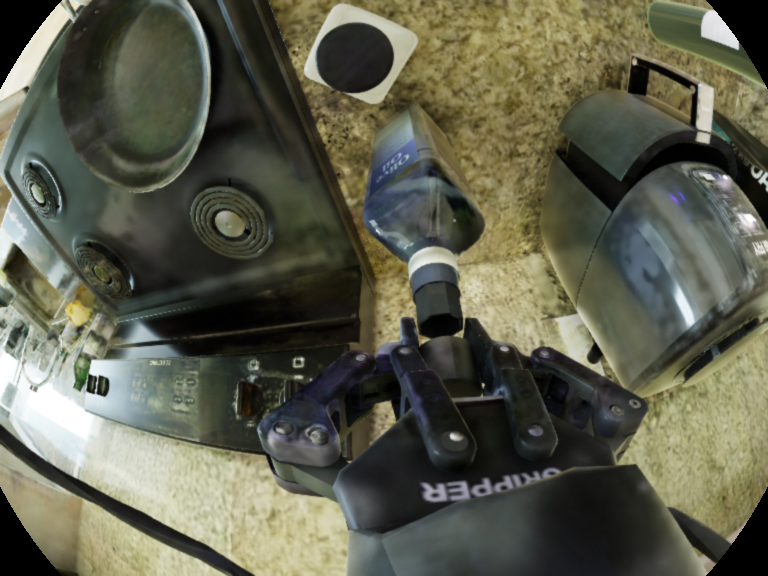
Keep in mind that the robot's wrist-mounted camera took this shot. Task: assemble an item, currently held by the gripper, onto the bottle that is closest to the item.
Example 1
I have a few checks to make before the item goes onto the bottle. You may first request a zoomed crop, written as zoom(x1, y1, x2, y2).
zoom(390, 290, 540, 440)
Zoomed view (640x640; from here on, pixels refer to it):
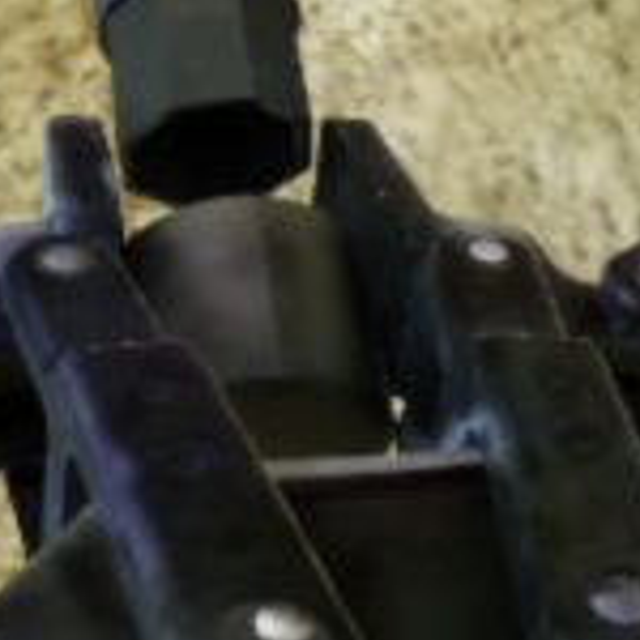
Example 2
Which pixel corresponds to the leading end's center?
[231, 283]
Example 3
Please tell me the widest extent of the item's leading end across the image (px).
261 px
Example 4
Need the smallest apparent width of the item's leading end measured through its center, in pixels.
163 px
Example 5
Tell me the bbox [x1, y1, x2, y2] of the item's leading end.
[101, 193, 360, 359]
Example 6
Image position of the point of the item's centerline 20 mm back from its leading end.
[250, 419]
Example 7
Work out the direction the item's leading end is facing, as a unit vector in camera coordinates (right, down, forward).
[0.03, -0.61, 0.79]
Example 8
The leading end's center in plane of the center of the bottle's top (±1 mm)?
no
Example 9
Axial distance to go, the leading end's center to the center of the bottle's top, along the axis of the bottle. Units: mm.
17.0 mm
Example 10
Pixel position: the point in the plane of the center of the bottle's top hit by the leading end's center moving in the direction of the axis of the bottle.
[217, 168]
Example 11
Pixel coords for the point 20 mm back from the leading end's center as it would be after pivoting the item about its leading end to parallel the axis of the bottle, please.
[248, 434]
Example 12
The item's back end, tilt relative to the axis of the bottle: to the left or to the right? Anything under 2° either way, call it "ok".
ok
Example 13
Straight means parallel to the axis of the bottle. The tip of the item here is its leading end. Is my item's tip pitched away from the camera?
Yes.
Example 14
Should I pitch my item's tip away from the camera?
No.
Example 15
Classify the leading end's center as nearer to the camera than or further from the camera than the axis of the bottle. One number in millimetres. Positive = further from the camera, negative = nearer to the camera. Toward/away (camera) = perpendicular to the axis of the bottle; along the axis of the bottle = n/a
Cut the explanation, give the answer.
2.4
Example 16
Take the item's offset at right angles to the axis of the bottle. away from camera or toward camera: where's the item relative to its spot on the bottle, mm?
away from camera, 2.4 mm
